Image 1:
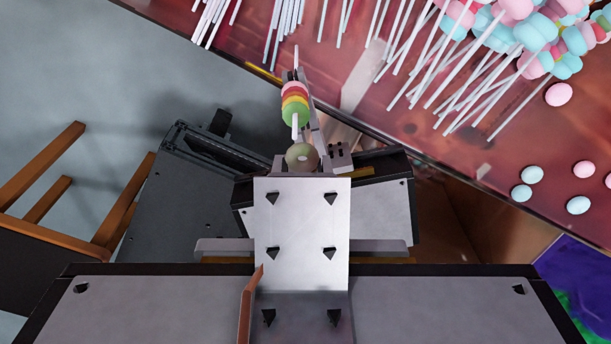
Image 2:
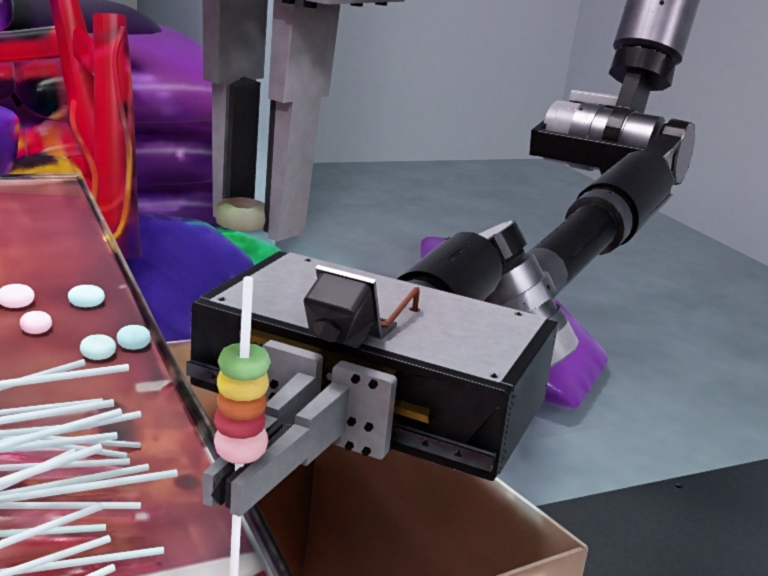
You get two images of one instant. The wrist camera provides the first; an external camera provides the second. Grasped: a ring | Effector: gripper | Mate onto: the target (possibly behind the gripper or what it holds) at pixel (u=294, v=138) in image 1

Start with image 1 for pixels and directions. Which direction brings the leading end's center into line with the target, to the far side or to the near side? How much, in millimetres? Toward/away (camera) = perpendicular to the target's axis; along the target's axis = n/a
near side, 0.2 mm
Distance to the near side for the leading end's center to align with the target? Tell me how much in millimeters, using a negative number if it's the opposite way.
0.2
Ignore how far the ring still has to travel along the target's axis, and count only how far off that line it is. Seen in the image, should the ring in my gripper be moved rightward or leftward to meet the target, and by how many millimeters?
Leftward, 4.6 mm
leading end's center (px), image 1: (302, 154)
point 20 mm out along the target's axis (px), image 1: (293, 156)
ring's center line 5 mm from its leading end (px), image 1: (302, 159)
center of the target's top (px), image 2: (248, 278)
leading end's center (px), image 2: (241, 225)
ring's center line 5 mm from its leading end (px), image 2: (242, 210)
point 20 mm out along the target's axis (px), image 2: (251, 221)
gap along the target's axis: 17.3 mm
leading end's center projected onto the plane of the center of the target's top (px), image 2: (239, 273)
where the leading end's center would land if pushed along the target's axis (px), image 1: (302, 138)
